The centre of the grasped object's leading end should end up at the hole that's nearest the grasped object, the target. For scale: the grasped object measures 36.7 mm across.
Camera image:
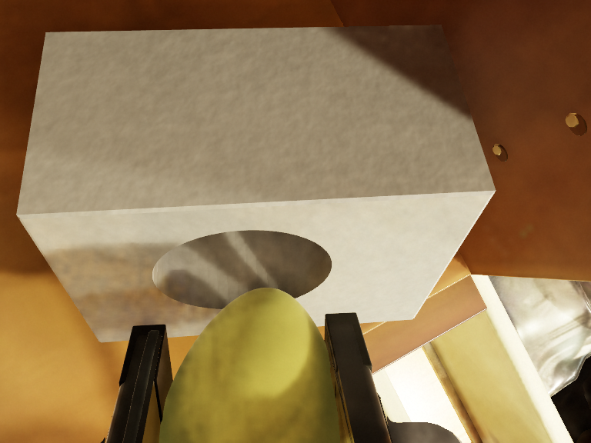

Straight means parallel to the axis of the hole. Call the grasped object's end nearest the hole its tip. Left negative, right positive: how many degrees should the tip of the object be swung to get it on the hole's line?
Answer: -11.1°

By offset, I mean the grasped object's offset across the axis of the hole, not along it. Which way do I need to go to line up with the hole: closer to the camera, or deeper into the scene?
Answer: Closer to the camera.

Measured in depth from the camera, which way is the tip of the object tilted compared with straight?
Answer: Away from the camera

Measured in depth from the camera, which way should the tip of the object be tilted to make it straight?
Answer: Toward the camera

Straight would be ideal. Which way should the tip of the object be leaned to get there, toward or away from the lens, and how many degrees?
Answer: Toward the lens, 3.5°

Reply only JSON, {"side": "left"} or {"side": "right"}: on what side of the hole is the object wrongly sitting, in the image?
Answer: {"side": "right"}

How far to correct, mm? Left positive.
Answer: 5.8 mm
